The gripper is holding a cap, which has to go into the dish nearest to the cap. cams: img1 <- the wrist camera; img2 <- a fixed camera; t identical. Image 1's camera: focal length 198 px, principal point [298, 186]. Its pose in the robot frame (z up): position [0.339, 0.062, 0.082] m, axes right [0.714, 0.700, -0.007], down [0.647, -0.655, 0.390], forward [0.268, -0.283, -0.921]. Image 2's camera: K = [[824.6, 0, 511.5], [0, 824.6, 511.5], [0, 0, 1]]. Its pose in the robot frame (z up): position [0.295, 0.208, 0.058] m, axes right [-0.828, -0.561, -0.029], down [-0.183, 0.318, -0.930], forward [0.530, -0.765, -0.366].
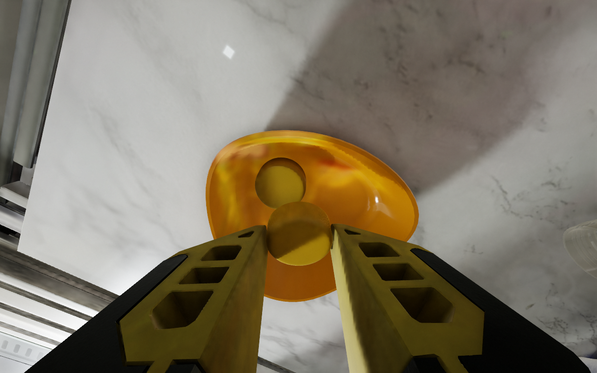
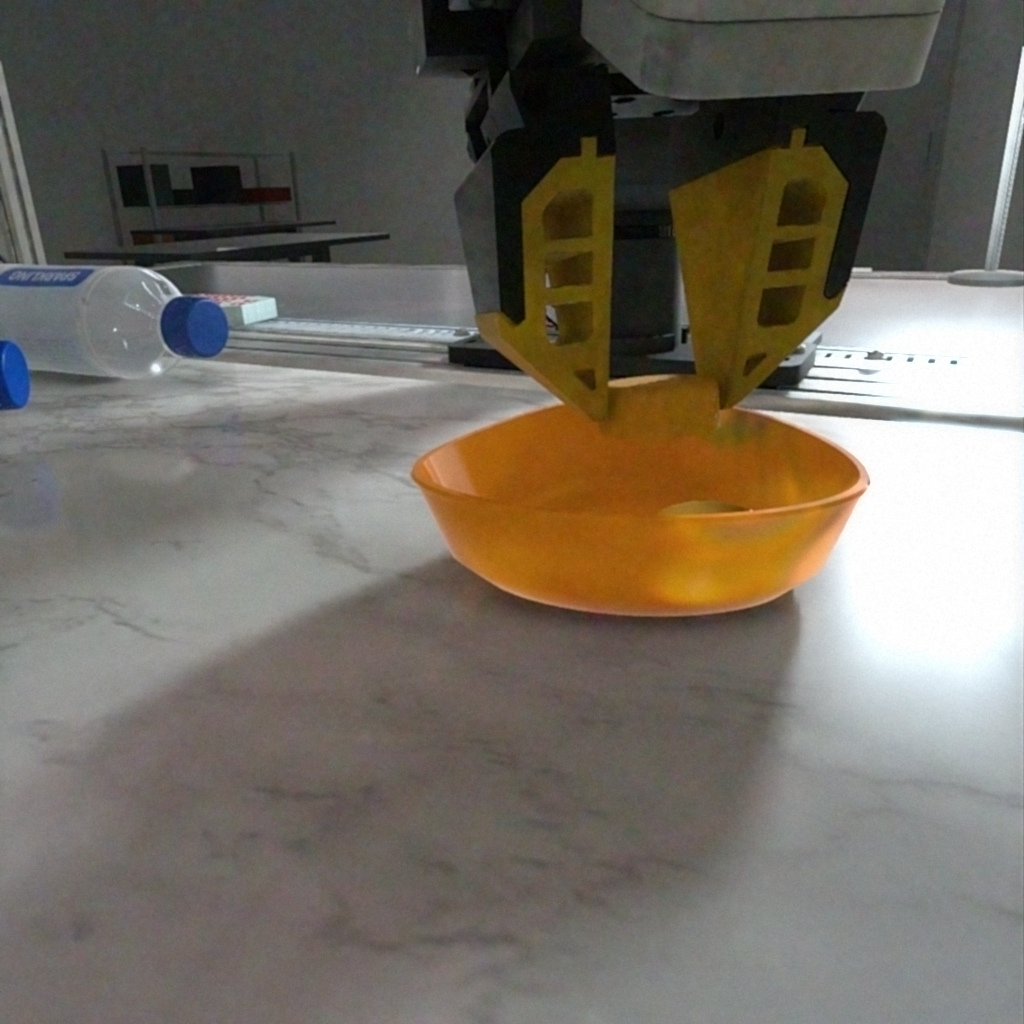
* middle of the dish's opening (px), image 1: [307, 229]
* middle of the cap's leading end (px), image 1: [298, 226]
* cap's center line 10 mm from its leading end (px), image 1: [299, 241]
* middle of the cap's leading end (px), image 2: [658, 429]
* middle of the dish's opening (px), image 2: [633, 448]
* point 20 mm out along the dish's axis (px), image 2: [635, 372]
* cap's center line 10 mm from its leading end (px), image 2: [656, 389]
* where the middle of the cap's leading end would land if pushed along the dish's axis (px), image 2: [657, 454]
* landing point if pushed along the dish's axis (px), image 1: [298, 219]
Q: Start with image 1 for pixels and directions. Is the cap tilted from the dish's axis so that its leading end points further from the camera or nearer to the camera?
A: nearer
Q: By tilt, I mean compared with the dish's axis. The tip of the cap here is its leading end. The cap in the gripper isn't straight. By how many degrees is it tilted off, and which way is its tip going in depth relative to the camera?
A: 8°, tip toward the camera
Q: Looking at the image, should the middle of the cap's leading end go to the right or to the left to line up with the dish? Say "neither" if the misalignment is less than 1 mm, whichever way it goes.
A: right
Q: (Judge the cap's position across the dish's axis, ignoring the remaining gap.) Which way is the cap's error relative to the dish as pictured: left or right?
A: Left
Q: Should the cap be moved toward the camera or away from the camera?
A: away from the camera
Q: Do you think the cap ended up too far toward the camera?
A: Yes
